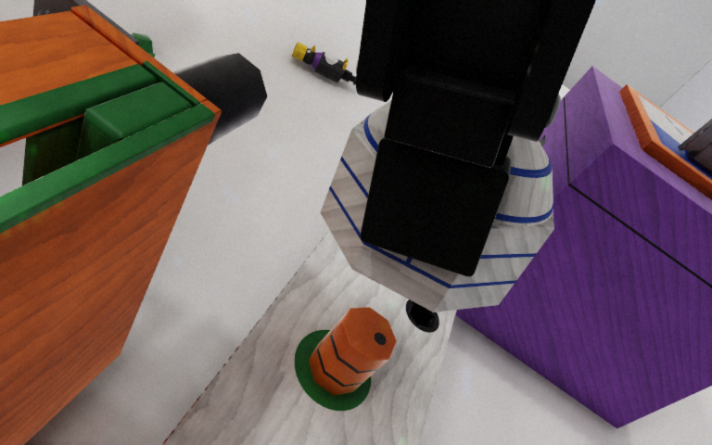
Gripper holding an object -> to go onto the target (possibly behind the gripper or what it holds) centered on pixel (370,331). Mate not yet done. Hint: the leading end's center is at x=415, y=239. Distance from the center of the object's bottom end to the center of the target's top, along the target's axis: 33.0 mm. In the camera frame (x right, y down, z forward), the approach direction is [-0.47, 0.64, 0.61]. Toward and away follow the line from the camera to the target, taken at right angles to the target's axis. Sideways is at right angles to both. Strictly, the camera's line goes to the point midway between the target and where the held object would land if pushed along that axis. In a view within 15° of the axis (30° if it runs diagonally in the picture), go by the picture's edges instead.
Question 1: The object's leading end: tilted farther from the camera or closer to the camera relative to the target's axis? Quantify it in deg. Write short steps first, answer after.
Leading end at x=415, y=239
10 mm back along its center line: x=436, y=200
If it were straight, that would be at x=443, y=207
The difference has a component of 1.2 px farther from the camera
At about 2.59 px/mm, that's 1.2 / 2.59 = 0.5 mm
Its back end leans asin(0.5 / 10) = 3° that way, so its leading end points closer to the camera
=> 3° closer

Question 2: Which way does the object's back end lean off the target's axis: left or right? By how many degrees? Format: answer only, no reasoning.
11° left
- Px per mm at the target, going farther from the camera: 2.9
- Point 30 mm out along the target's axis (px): x=439, y=261
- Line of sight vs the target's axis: 44°
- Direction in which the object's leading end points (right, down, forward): [-0.34, 0.78, 0.53]
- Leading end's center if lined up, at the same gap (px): x=447, y=253
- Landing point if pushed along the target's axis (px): x=343, y=321
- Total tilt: 12°
